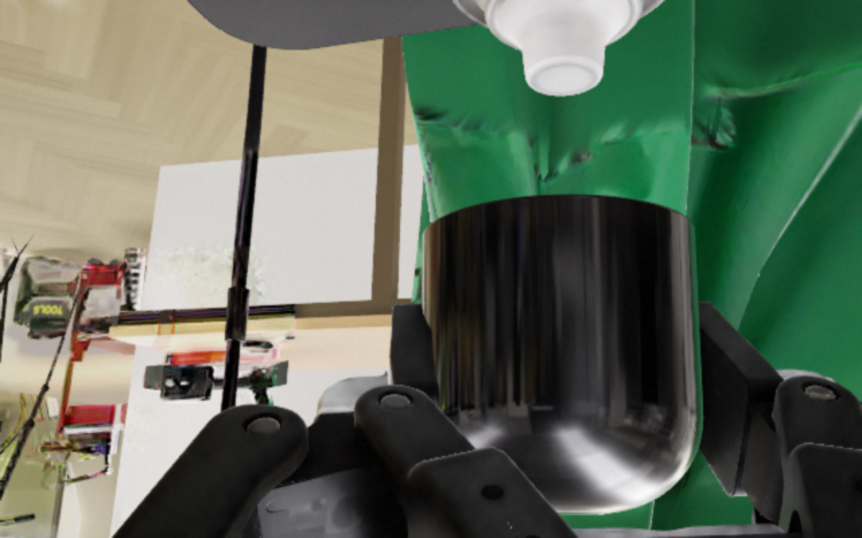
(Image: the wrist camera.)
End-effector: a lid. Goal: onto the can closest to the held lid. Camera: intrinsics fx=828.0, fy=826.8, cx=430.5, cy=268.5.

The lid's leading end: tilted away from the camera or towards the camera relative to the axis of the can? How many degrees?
Towards, 1 deg

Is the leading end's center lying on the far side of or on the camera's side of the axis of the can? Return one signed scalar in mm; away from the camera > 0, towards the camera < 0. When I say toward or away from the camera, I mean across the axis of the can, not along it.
6.5

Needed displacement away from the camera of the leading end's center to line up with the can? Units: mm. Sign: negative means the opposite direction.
-6.5
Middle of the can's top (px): (563, 80)
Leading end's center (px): (555, 238)
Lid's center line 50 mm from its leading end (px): (561, 496)
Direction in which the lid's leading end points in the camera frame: [0.02, -0.97, 0.25]
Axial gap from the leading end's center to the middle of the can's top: 31.6 mm
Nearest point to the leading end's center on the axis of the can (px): (566, 227)
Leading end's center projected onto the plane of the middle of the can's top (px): (553, 95)
